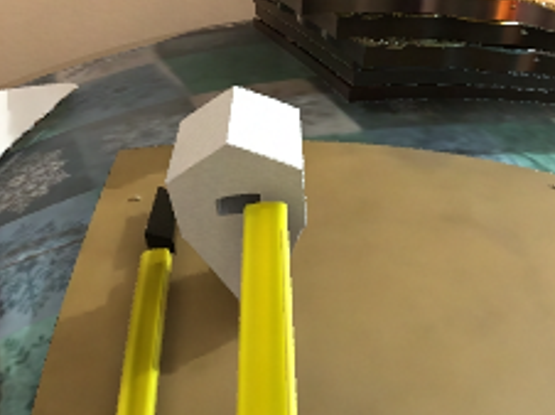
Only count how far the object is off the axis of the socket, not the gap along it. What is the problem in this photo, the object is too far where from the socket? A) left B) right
B
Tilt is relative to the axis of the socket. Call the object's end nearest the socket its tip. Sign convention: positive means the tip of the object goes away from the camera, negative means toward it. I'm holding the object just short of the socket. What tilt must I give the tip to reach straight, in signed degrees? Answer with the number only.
3.0
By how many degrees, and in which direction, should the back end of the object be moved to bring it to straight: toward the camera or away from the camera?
3.0°, toward the camera
